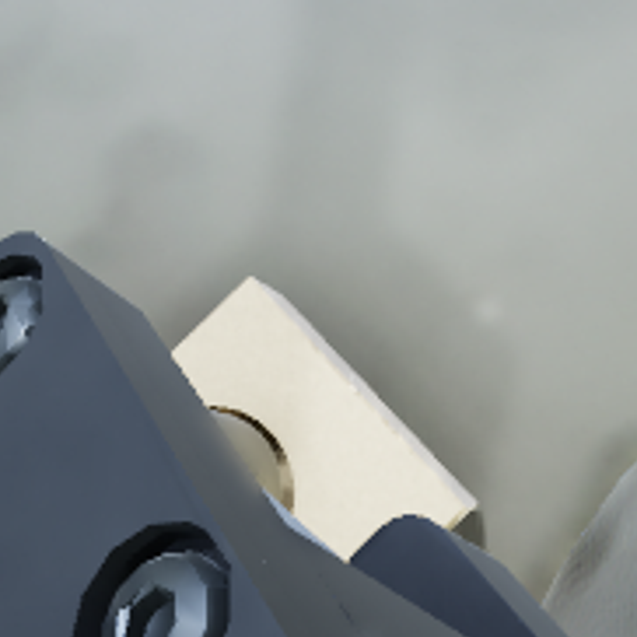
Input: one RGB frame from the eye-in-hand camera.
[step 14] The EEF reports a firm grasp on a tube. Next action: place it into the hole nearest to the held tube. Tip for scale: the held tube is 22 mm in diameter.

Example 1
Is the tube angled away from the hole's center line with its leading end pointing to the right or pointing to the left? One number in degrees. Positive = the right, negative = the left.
6
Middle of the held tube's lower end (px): [213, 487]
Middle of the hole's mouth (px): [214, 489]
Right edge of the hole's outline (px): [294, 489]
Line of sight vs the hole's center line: 13°
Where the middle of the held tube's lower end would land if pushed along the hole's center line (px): [216, 486]
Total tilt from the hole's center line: 7°
